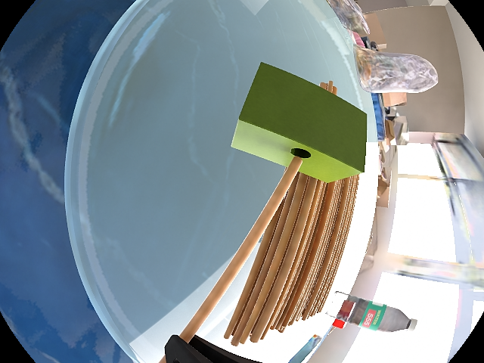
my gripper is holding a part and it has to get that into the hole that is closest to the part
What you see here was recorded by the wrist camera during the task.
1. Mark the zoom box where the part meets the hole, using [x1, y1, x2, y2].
[250, 120, 350, 220]
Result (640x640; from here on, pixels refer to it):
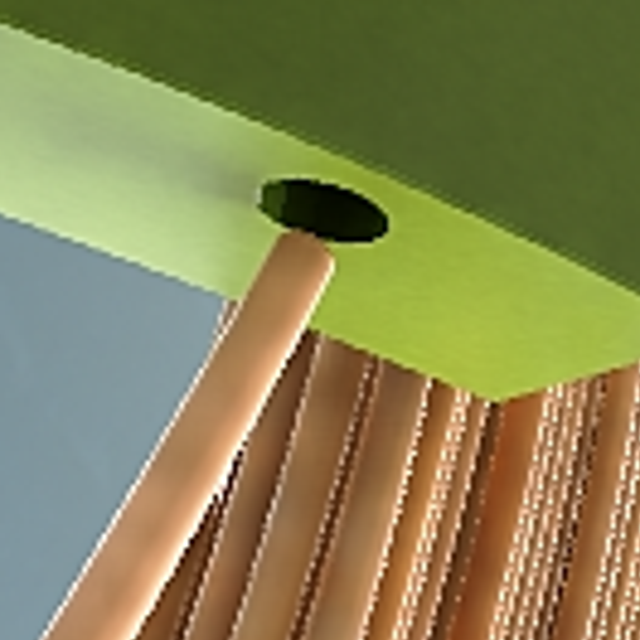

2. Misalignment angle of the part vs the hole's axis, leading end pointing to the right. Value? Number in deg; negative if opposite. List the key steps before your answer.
Leading end at [310, 243]
30 mm back along its center line: [125, 574]
If it were straight, that would be at [215, 612]
The difference has a component of 96.4 px to the left
At about 13.42 px/mm, that's 96.4 / 13.42 = 7.2 mm
Its rear end leans asin(7.2 / 30) = 14° that way, so its leading end points to the right
Answer: +14

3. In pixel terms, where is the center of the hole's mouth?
[321, 212]

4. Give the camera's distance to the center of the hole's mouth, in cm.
9.9 cm

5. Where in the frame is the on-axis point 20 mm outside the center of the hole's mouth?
[264, 450]

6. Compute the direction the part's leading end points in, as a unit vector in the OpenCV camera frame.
[0.52, -0.85, 0.13]

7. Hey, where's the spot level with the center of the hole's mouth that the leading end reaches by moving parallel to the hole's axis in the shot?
[317, 212]
